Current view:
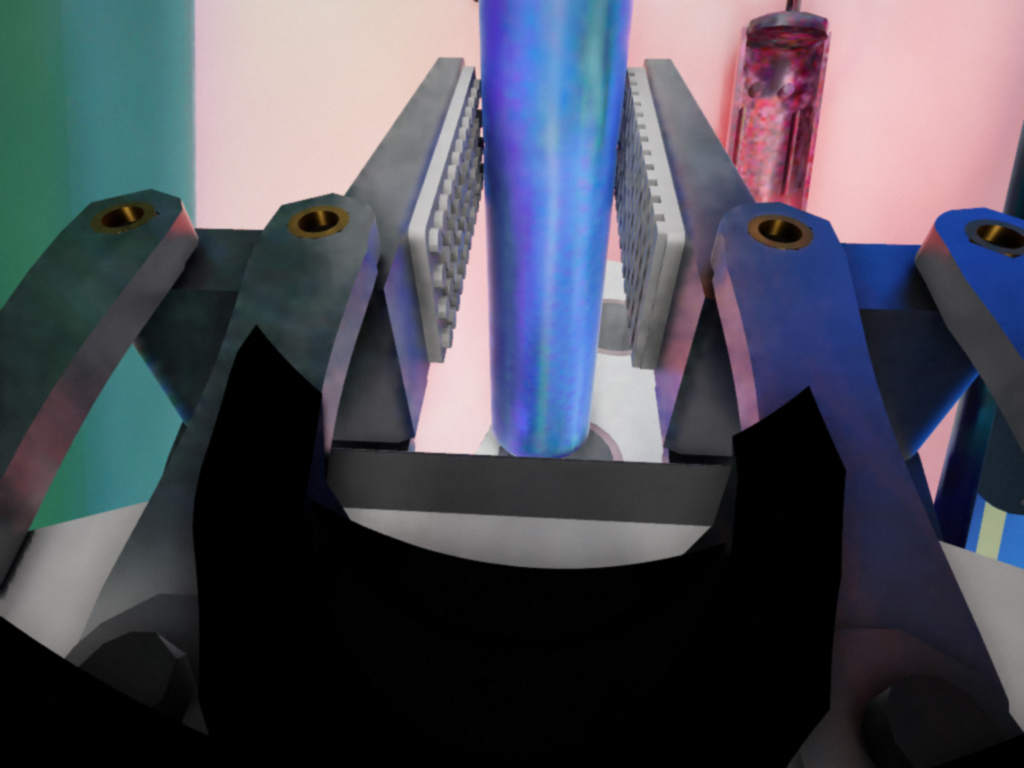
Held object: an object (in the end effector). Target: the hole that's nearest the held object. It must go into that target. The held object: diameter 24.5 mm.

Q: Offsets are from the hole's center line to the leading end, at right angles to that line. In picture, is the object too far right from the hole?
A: No
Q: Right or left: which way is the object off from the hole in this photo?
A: It's off to the left.
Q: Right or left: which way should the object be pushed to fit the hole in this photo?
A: It should be pushed to the right.
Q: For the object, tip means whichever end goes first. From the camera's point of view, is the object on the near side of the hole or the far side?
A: The far side.
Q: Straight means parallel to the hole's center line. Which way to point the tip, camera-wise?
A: Away from the camera.
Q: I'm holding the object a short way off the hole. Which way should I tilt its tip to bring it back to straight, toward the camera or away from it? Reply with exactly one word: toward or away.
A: away
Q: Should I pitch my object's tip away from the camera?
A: Yes.
